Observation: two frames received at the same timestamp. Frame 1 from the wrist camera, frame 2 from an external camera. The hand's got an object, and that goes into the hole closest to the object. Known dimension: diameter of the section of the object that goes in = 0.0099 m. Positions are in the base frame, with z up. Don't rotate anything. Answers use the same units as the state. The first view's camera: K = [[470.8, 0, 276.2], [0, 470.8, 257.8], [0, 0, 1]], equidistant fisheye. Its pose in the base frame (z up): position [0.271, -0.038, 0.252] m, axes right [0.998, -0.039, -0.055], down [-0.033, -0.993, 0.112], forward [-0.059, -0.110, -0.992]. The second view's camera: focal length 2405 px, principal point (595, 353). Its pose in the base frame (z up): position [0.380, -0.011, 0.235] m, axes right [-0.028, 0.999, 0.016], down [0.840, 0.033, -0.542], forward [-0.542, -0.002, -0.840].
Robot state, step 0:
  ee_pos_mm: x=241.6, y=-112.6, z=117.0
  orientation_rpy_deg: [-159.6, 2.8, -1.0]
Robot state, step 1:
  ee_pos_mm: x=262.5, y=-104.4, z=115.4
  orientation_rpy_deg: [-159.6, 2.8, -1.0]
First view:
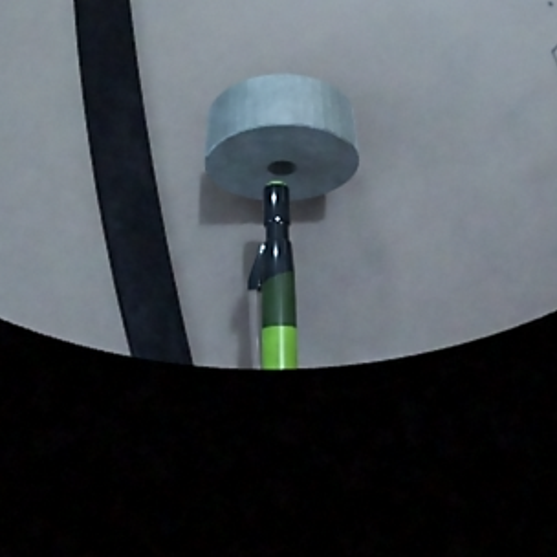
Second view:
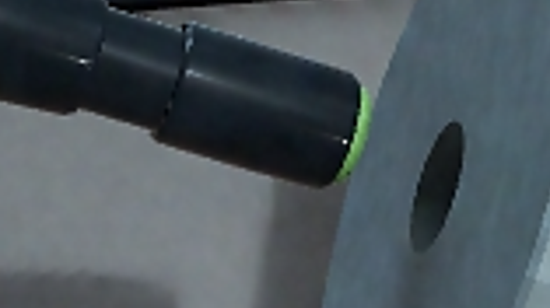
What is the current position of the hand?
x=262.5, y=-104.4, z=115.4
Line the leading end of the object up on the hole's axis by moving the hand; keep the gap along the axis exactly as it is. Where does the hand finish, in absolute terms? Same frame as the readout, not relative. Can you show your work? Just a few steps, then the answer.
Now at x=262.5, y=-104.4, z=115.4
Move by x=2.3, y=0.0, z=-0.1
x: 262.5 + 2.3 = 264.8
y: -104.4 + 0.0 = -104.4
z: 115.4 - 0.1 = 115.3
Answer: x=264.8, y=-104.4, z=115.3
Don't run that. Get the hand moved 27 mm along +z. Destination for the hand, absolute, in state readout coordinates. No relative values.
x=262.5, y=-104.4, z=142.4
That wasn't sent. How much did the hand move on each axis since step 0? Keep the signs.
x=20.9, y=8.2, z=-1.6
